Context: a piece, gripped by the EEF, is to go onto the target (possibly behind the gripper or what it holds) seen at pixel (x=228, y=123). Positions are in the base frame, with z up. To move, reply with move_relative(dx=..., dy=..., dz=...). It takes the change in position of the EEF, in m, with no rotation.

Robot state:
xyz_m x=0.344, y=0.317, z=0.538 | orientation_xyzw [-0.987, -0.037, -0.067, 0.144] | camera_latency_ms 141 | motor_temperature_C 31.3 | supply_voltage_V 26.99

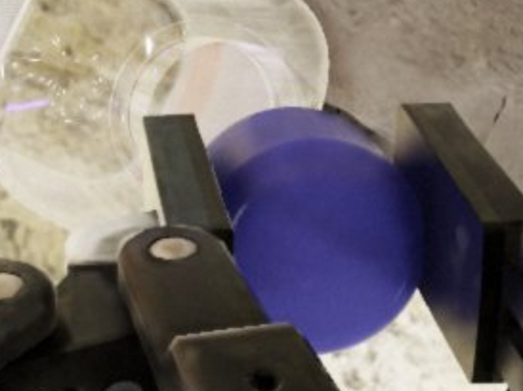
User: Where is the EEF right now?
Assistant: x=0.344, y=0.317, z=0.538
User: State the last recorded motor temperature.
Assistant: 31.3 C
